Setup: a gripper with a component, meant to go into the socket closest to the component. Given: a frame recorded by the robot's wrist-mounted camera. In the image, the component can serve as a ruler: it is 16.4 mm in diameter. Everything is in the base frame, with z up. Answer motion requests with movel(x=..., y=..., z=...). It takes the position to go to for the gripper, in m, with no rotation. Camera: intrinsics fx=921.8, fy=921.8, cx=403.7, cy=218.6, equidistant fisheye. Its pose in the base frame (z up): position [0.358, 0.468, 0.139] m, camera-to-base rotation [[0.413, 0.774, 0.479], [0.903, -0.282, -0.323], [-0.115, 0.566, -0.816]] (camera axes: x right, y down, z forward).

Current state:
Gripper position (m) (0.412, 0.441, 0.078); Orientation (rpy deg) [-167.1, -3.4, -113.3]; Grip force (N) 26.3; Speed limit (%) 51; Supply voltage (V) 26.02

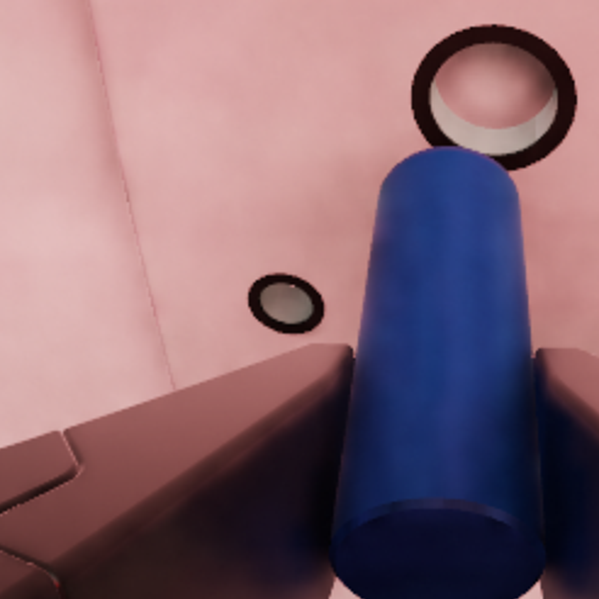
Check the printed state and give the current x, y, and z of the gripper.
(0.412, 0.441, 0.078)
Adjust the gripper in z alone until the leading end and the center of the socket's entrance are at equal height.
movel(x=0.412, y=0.441, z=0.056)
